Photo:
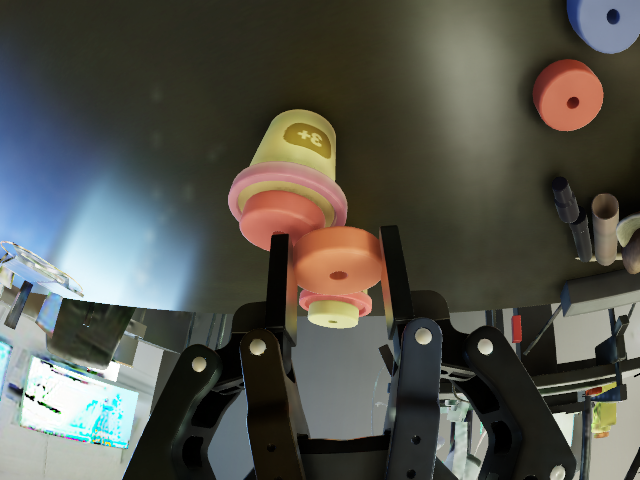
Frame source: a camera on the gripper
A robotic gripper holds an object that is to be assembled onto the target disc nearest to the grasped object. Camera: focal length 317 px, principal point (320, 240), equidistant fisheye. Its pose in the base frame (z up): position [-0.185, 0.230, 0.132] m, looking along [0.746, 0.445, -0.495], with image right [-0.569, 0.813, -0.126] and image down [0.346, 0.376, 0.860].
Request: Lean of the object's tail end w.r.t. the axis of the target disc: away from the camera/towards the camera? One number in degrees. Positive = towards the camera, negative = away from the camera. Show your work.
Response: Leading end at (337, 252)
10 mm back along its center line: (338, 274)
If it were straight, that would be at (334, 274)
The difference has a component of 1.2 px towards the camera
At about 1.07 px/mm, that's 1.2 / 1.07 = 1.1 mm
Its tail end leans asin(1.1 / 10) = 6° that way, so its leading end points away from the camera
So: 6
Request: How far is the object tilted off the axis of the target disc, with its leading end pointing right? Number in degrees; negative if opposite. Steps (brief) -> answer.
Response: Leading end at (337, 252)
10 mm back along its center line: (338, 274)
If it were straight, that would be at (334, 274)
The difference has a component of 3.3 px right
At about 2.54 px/mm, that's 3.3 / 2.54 = 1.3 mm
Its tail end leans asin(1.3 / 10) = 7° that way, so its leading end points left
So: -7
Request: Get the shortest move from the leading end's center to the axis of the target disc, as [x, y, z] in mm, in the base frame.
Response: [16.2, -19.4, 0.0]
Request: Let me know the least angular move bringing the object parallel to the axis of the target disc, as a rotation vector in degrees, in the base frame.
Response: [4, 9, 0]
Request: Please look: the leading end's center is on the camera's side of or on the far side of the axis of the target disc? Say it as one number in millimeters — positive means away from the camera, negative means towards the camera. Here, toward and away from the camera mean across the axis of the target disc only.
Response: -5.0
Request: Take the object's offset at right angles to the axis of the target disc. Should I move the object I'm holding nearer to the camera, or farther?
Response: I should move it farther.
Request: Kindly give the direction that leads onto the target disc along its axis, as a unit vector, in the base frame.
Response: [0.00, 0.00, -1.00]
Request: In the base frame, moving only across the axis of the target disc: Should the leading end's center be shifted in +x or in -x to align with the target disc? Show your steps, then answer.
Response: Move right ≈ -24.7 mm, along [-0.48, 0.88, 0.00]
Move away from the camera ≈ 5.0 mm, along [0.88, 0.48, 0.00]
x: -24.7 × -0.48 + 5.0 × 0.88 = 16.3 mm
So: +x
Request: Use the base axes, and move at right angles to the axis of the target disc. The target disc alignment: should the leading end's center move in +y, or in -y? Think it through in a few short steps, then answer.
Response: Move right ≈ -24.7 mm, along [-0.48, 0.88, 0.00]
Move away from the camera ≈ 5.0 mm, along [0.88, 0.48, 0.00]
y: -24.7 × 0.88 + 5.0 × 0.48 = -19.3 mm
So: -y
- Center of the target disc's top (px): (280, 235)
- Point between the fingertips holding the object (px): (336, 242)
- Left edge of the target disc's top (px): (238, 228)
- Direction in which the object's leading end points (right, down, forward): [-0.01, -0.82, 0.58]
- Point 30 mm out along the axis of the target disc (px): (266, 301)
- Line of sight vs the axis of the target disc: 61°
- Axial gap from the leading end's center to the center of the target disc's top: 6.0 mm
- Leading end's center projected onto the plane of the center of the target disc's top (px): (338, 239)
